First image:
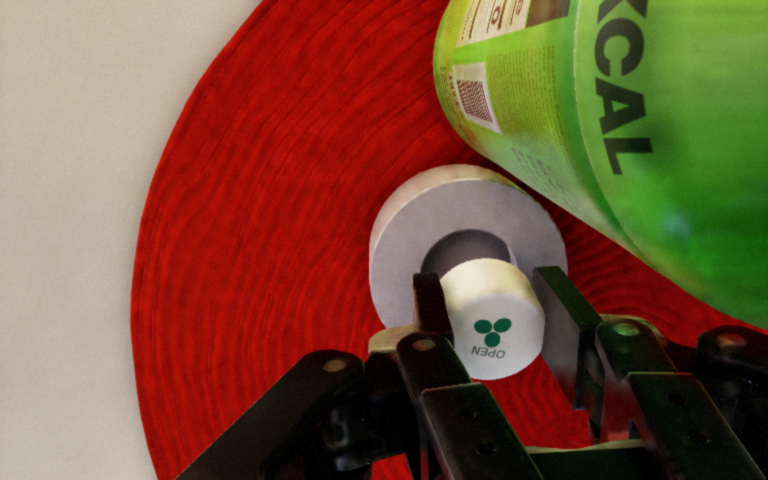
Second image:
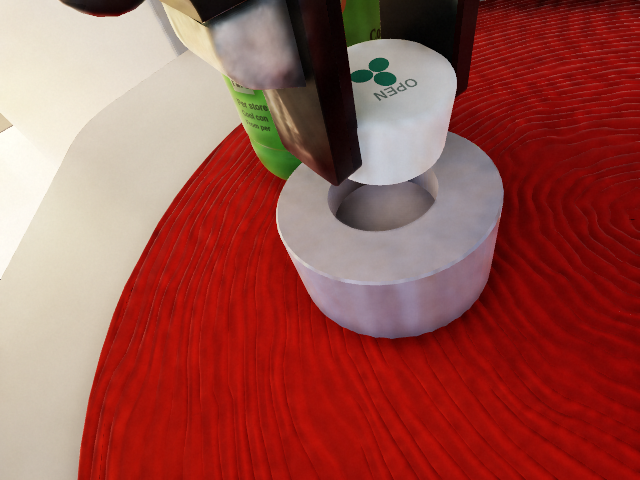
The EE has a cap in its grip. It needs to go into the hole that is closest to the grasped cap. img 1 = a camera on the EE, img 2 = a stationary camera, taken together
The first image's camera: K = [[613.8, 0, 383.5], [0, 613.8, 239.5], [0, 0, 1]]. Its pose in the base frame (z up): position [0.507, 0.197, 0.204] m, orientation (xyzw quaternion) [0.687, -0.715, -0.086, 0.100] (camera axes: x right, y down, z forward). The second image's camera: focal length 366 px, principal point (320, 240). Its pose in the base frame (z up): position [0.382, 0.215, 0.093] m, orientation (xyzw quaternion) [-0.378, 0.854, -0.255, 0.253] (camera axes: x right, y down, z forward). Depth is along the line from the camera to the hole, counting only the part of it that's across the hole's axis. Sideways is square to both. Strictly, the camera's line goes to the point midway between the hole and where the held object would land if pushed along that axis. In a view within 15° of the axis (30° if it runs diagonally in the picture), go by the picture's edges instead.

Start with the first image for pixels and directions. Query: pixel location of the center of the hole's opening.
(469, 276)
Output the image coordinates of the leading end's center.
(481, 302)
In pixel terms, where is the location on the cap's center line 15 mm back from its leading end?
(491, 332)
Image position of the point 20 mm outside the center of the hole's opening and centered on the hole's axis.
(480, 299)
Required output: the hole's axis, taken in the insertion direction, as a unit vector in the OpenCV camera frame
[-0.02, -0.26, 0.97]
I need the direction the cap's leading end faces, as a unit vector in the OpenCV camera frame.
[-0.04, -0.44, 0.90]
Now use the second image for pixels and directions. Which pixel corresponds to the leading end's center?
(380, 140)
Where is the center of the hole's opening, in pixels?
(380, 189)
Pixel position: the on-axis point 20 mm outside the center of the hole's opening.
(371, 129)
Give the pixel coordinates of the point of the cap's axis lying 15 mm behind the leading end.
(382, 87)
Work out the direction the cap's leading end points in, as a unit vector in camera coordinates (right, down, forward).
[0.12, 0.52, 0.85]
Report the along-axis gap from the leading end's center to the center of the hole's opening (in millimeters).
17.2 mm
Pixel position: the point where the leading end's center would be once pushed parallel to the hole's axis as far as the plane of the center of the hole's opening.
(387, 191)
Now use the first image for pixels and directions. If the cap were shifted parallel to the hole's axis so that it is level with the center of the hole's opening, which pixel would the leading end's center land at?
(471, 282)
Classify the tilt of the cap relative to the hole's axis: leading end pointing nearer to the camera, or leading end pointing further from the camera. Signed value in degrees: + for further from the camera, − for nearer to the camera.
-10
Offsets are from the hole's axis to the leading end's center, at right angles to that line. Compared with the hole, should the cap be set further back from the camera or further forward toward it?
Further forward
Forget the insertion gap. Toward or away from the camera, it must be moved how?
Toward the camera
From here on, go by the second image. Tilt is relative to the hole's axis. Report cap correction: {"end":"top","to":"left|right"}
{"end":"top","to":"left"}
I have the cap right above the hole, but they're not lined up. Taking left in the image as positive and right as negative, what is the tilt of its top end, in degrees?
-7°
